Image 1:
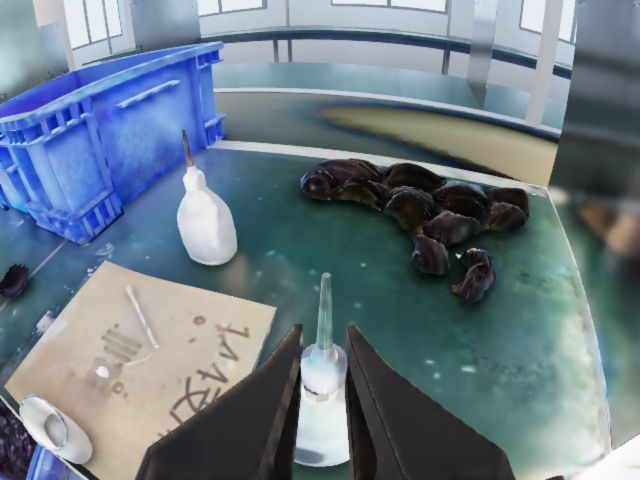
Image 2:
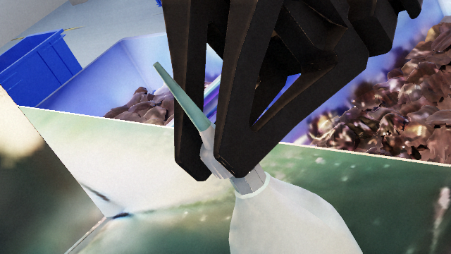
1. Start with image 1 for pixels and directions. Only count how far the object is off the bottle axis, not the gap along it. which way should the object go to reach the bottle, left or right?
left

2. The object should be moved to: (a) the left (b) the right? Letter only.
a

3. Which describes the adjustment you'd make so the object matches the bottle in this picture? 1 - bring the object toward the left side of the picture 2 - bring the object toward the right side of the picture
1

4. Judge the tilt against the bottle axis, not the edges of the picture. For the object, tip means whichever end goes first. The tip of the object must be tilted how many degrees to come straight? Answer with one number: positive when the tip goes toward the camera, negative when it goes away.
-6°
